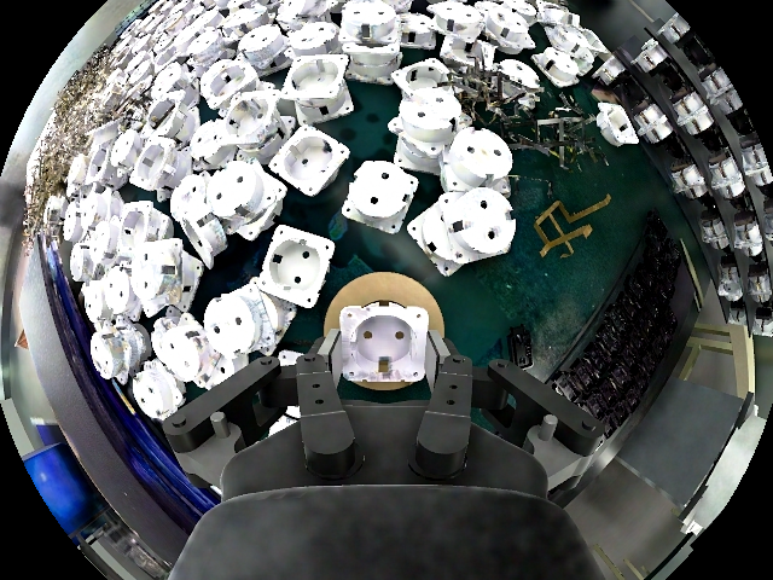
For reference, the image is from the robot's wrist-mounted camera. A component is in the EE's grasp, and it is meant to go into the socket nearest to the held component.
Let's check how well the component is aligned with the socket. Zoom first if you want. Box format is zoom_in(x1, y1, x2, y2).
zoom_in(320, 250, 450, 380)
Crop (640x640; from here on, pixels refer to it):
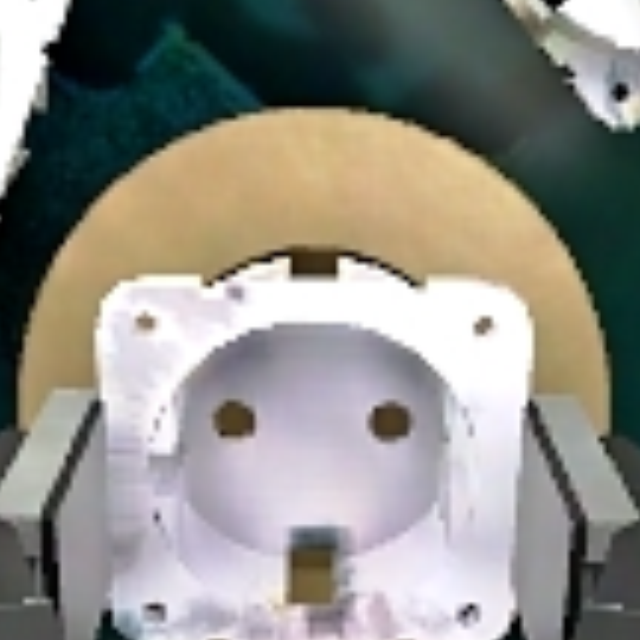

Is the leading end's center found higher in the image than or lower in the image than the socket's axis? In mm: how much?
higher, 0.3 mm

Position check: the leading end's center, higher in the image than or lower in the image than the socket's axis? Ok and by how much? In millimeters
higher, 0.3 mm

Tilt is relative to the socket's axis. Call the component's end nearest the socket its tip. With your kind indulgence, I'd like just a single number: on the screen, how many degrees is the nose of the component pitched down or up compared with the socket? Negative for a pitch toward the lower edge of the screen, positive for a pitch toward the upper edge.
+12°

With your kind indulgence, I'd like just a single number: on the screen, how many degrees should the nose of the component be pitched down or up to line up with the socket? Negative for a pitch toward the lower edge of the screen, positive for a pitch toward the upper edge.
-12°

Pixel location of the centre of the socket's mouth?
[313, 412]

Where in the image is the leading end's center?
[312, 417]

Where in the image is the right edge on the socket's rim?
[477, 411]

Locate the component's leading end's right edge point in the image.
[479, 415]

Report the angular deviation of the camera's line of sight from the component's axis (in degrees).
21°

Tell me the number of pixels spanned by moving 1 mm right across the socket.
7.8

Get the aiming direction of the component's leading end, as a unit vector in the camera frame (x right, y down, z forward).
[-0.01, -0.21, 0.98]

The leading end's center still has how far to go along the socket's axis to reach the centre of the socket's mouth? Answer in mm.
Hard to tell from nearly end-on: about 2 to 21 mm. A look from the side would help.

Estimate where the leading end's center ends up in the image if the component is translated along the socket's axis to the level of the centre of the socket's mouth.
[313, 410]

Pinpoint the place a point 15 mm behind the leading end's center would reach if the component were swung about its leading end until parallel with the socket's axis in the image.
[310, 440]
